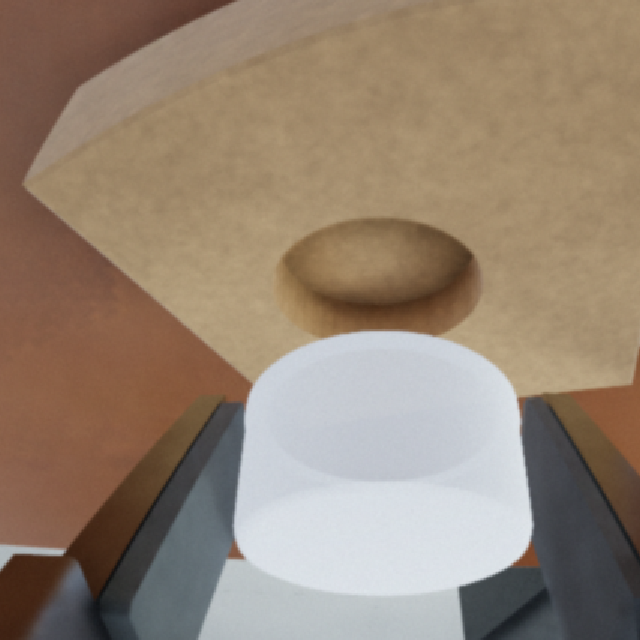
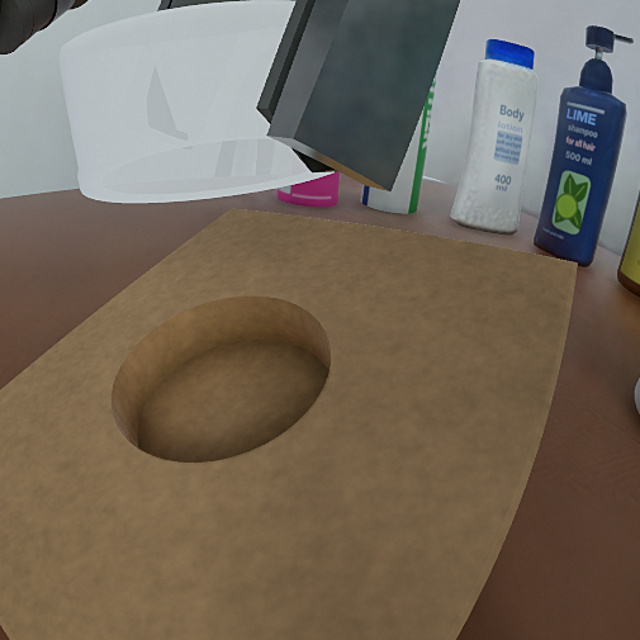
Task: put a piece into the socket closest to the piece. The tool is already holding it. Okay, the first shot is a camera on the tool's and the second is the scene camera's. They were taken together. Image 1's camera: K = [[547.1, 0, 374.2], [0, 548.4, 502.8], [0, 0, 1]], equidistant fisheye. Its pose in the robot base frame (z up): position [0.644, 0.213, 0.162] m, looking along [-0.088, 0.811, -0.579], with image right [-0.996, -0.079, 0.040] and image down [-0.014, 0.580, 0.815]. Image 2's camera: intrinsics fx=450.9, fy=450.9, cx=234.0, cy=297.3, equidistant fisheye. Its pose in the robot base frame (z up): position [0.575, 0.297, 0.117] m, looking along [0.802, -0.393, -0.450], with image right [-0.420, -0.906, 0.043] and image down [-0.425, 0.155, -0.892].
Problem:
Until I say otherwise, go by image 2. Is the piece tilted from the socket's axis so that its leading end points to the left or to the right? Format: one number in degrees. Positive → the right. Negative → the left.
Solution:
-10
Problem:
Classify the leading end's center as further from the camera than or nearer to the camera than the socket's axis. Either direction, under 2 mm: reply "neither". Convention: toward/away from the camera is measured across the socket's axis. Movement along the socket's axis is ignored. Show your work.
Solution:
Image 2: leading end at [216, 160], socket at [215, 365]
Image 1: leading end at [382, 426], socket at [377, 291]
Let g be the gap along the axis, d the offset away from image 2's camera, and s the offset to the right in image 2
s ≈ 10.9 mm
In image 2 it looks 27.5 mm out along the axis: 0.75 g + 0.65 d - 0.06 s = 27.5
In image 1 it looks 0.3 mm across the axis (right is positive): -0.94 d + 0.34 s = 0.3
Solving: g = 34.4 mm, d = 3.6 mm
So: further
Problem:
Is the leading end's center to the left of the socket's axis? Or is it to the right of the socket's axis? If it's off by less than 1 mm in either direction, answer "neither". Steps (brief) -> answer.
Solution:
Leading end at [216, 160], socket at [215, 365]
Gap along the axis ≈ 34.1 mm
Pushed straight in, it lands at [268, 334]
Its miss has a component of 60.0 px to the right
Scale that way ≈ 5.51 px/mm
Offset = 60.0 / 5.51 = 10.9 mm
So: right
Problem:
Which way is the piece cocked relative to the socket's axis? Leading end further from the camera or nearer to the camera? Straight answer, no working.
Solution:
nearer
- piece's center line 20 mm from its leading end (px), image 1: [383, 553]
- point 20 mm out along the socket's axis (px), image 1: [379, 380]
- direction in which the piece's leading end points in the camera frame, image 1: [0.00, -0.89, 0.45]
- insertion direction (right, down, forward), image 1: [-0.01, -0.96, 0.28]
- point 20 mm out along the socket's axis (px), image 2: [178, 274]
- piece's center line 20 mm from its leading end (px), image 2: [199, 25]
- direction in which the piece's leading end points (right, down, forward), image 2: [0.11, 0.87, 0.48]
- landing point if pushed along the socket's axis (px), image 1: [379, 253]
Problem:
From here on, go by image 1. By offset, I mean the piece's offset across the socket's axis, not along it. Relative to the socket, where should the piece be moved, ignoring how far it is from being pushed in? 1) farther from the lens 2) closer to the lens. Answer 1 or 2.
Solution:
1
